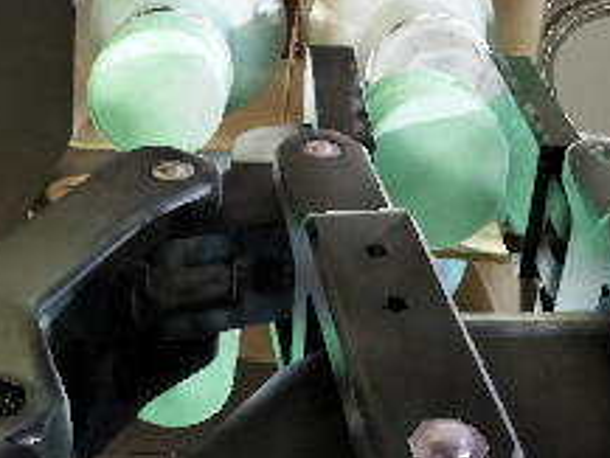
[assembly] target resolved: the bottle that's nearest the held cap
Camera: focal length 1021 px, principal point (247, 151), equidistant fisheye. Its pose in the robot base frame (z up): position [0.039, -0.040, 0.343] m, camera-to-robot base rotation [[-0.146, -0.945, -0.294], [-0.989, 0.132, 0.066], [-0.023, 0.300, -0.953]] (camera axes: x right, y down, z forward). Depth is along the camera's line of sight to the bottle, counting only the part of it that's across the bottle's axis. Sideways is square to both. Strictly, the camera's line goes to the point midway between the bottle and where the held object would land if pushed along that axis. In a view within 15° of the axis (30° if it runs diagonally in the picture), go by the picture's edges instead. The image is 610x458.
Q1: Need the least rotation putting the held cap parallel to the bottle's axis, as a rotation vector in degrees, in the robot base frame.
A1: [-1, -1, 0]
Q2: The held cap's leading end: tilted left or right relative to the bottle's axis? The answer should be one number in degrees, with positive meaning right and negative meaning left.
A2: -2
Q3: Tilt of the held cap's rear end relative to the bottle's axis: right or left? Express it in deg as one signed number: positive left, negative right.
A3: -2
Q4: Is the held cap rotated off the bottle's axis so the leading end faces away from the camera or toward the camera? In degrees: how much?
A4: Away, 1°
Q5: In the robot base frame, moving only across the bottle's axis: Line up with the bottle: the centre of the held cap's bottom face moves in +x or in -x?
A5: +x
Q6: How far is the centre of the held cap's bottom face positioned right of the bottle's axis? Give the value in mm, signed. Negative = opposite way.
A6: -8.1
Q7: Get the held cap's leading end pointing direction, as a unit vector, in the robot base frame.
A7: [-0.02, 0.03, -1.00]
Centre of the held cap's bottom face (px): (414, 141)
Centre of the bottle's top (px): (445, 101)
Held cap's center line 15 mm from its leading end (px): (429, 167)
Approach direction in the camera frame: [0.02, -0.30, 0.95]
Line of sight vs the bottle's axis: 18°
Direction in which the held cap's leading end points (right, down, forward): [0.00, -0.28, 0.96]
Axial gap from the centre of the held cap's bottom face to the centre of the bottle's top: 16.2 mm
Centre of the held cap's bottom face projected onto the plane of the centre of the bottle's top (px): (402, 115)
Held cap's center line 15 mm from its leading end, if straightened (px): (427, 169)
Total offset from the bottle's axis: 8.2 mm
